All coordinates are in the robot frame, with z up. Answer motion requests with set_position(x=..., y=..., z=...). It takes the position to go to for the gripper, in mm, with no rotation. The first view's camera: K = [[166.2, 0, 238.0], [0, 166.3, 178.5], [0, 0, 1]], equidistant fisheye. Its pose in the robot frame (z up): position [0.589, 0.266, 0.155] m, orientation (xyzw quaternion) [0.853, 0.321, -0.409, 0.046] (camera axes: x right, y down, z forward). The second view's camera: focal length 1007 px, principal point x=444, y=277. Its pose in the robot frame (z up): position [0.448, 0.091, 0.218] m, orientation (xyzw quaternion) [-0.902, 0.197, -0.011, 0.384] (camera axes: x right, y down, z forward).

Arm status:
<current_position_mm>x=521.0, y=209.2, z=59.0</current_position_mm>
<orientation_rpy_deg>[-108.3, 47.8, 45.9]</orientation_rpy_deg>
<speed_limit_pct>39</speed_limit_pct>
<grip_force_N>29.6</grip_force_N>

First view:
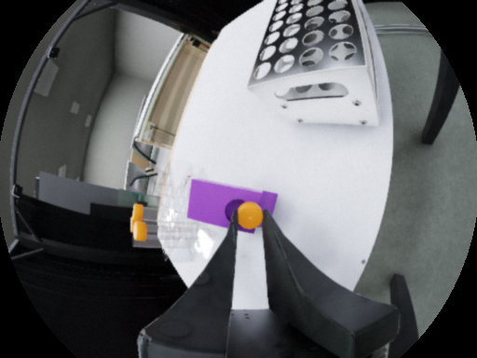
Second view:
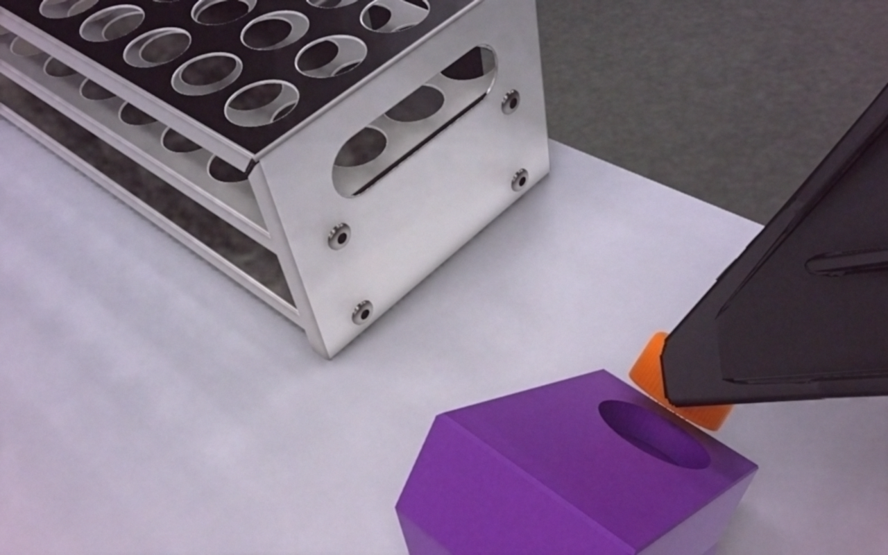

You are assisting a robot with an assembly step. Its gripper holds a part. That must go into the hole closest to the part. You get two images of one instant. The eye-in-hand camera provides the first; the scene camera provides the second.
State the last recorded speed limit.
39%
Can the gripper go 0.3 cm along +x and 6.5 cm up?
set_position(x=524.0, y=209.2, z=124.0)
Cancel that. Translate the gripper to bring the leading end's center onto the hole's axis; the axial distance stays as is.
set_position(x=515.2, y=203.1, z=65.5)
